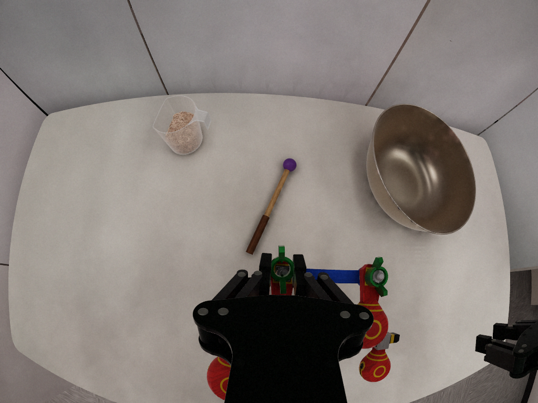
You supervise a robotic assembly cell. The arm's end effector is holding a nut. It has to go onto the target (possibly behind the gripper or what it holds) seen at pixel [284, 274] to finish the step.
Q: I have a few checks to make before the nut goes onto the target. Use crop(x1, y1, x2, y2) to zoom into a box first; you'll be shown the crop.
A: crop(230, 210, 330, 310)
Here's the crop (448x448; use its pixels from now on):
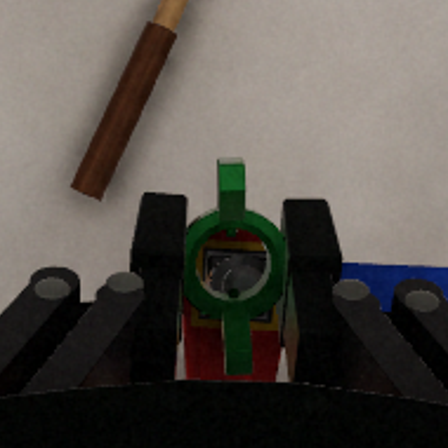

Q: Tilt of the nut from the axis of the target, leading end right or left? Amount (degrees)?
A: right, 4.1°

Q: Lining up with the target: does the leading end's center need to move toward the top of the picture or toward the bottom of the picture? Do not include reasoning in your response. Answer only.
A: down

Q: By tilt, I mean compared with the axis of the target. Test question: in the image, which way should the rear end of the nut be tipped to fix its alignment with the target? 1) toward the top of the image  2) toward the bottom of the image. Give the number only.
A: 1

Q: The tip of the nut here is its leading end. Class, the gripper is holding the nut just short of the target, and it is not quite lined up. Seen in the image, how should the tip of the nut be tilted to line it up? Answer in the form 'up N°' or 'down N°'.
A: down 5.1°

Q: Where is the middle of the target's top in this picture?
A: [245, 286]

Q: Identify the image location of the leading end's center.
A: [230, 258]

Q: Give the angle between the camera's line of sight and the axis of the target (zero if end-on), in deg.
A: 7.5°

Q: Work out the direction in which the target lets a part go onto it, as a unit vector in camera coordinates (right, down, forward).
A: [-0.06, 0.27, 0.96]

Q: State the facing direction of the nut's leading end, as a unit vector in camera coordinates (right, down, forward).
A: [0.01, 0.18, 0.98]

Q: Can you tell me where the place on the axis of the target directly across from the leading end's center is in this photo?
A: [247, 287]

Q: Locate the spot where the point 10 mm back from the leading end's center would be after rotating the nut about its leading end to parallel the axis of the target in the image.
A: [238, 259]

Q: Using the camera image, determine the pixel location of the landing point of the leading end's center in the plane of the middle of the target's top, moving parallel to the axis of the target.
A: [230, 258]
